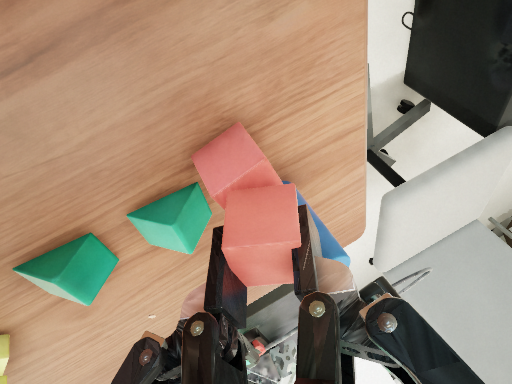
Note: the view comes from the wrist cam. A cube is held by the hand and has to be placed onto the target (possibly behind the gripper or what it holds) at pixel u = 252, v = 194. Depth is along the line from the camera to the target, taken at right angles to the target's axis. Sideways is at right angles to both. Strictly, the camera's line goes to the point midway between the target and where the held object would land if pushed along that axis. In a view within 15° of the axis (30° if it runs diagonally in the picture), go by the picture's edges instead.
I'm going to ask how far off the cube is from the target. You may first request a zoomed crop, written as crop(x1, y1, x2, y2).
crop(170, 70, 360, 260)
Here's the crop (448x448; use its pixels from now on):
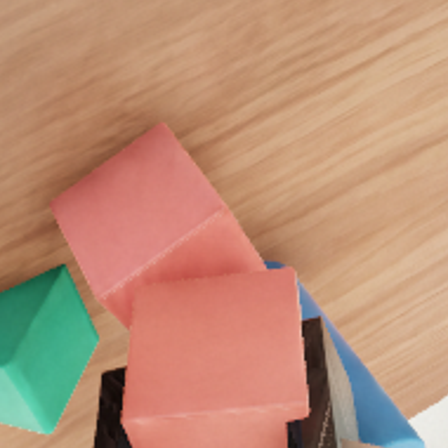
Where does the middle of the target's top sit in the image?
(194, 293)
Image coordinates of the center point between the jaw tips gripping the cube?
(228, 371)
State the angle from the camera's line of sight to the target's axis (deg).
52 deg
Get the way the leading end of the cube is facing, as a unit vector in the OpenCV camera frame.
[0.00, -0.73, 0.69]
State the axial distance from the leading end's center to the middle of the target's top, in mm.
10.0 mm
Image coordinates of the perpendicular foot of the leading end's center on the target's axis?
(217, 329)
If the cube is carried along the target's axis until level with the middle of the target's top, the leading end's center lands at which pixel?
(203, 293)
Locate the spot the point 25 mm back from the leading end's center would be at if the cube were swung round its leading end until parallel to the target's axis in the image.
(292, 430)
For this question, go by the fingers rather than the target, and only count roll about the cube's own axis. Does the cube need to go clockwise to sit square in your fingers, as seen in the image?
No
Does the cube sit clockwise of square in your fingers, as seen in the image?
Yes
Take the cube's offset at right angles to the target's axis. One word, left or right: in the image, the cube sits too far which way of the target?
right
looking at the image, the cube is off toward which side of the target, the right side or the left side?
the right side
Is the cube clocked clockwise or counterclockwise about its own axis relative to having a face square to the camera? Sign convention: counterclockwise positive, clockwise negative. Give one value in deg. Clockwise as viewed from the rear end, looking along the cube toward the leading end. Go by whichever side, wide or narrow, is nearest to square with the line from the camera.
7
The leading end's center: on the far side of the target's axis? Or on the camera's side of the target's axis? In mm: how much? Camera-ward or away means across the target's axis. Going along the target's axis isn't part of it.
far side, 1.3 mm
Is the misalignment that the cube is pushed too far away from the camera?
Yes
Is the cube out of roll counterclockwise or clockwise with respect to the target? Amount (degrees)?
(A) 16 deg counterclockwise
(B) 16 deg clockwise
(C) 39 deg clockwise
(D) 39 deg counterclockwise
B
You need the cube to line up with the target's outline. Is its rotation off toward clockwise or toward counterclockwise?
It's off toward clockwise.
